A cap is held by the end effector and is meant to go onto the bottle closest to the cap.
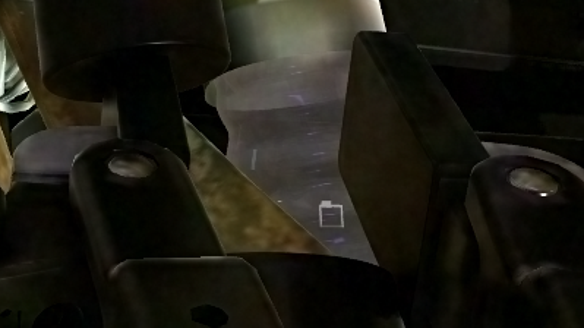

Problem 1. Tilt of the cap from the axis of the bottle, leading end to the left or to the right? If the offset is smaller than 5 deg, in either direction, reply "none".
Right
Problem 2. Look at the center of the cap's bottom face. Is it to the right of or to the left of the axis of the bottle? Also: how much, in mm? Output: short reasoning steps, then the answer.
Leading end at (269, 277), bottle at (137, 75)
Gap along the axis ≈ 26.5 mm
Pushed straight on, it lands at (232, 67)
Its miss has a component of 95.8 px to the right
Scale that way ≈ 7.76 px/mm
Offset = 95.8 / 7.76 = 12.3 mm
So: Right, 12.3 mm
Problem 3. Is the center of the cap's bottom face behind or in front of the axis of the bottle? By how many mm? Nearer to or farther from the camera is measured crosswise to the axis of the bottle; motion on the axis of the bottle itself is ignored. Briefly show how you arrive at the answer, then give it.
Leading end at (269, 277), bottle at (137, 75)
Gap along the axis ≈ 26.5 mm
Pushed straight on, it lands at (232, 67)
Its miss has a component of 5.5 px away from the viewer
Scale that way ≈ 2.22 px/mm
Offset = 5.5 / 2.22 = 2.5 mm
So: Behind, 2.5 mm
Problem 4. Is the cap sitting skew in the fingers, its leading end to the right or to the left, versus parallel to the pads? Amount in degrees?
0 deg
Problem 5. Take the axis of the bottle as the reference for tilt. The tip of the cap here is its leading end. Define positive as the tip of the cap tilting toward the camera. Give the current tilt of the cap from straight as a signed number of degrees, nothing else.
-4
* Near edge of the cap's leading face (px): (271, 249)
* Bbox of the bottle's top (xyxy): [43, 43, 231, 104]
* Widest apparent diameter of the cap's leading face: 251 px
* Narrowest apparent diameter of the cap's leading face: 50 px
